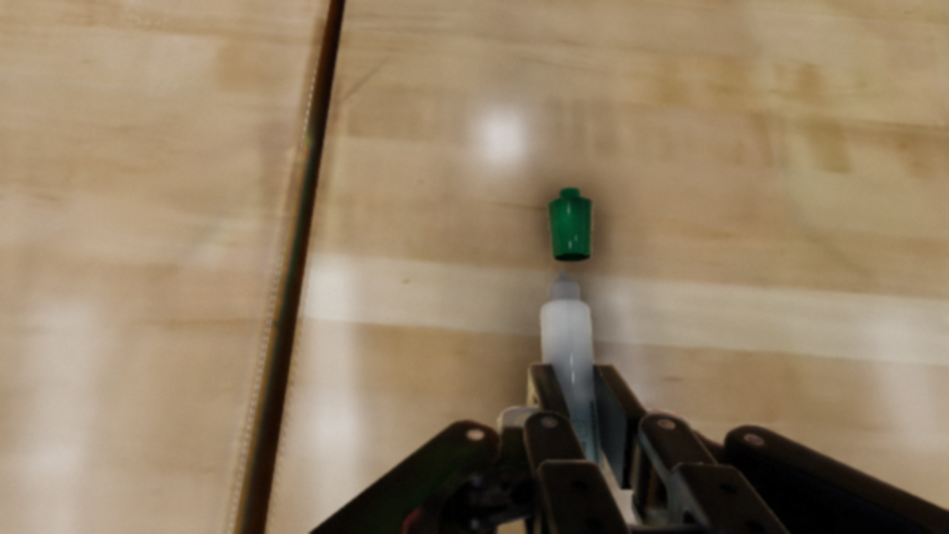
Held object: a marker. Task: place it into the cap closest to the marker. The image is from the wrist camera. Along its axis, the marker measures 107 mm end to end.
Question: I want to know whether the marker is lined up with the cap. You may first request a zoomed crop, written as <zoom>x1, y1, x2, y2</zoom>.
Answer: <zoom>480, 190, 670, 380</zoom>
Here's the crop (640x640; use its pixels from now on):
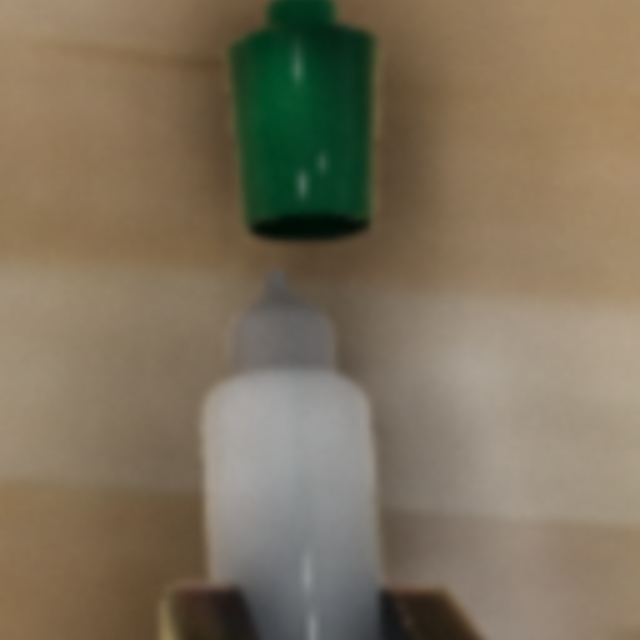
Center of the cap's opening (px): [307, 227]
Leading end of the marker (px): [274, 269]
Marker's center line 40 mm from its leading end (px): [299, 623]
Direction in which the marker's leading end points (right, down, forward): [0.02, -0.89, 0.45]
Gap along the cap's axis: 5.8 mm
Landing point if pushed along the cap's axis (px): [273, 219]
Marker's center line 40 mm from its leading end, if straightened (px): [284, 634]
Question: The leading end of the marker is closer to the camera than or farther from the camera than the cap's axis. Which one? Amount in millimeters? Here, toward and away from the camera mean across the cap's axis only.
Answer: Can't tell exactly from this view: probably between 13.0 mm closer and 2.0 mm closer. I'd look again from closer, or from another side.
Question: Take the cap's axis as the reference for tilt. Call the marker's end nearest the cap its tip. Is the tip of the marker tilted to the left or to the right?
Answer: The tip is tilted to the left.
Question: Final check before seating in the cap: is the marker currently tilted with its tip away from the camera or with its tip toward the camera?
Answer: It is tilted with its tip 14° away from the camera.
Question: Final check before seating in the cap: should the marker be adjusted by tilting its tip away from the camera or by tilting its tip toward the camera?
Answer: It should be adjusted by tilting its tip 14° toward the camera.
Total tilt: 15°
